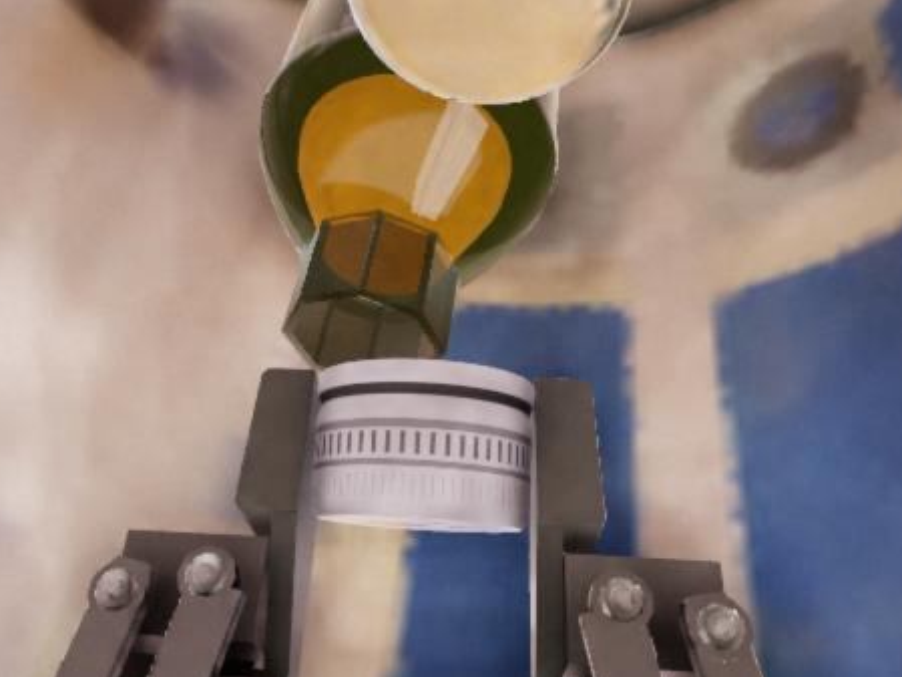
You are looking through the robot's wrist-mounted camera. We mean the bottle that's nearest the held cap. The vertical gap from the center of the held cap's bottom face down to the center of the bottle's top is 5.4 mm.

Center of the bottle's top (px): (363, 342)
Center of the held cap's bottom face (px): (425, 384)
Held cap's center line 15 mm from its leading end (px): (420, 496)
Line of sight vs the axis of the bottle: 56°
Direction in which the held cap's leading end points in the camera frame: [0.06, -0.95, 0.32]
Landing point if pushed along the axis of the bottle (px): (431, 352)
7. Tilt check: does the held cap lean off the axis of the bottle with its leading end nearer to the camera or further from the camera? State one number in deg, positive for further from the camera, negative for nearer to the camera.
-20
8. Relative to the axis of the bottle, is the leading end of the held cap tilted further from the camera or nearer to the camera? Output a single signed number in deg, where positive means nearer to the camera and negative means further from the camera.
20
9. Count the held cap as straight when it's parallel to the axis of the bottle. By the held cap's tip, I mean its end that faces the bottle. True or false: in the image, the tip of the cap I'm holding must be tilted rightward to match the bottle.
True
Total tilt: 21°
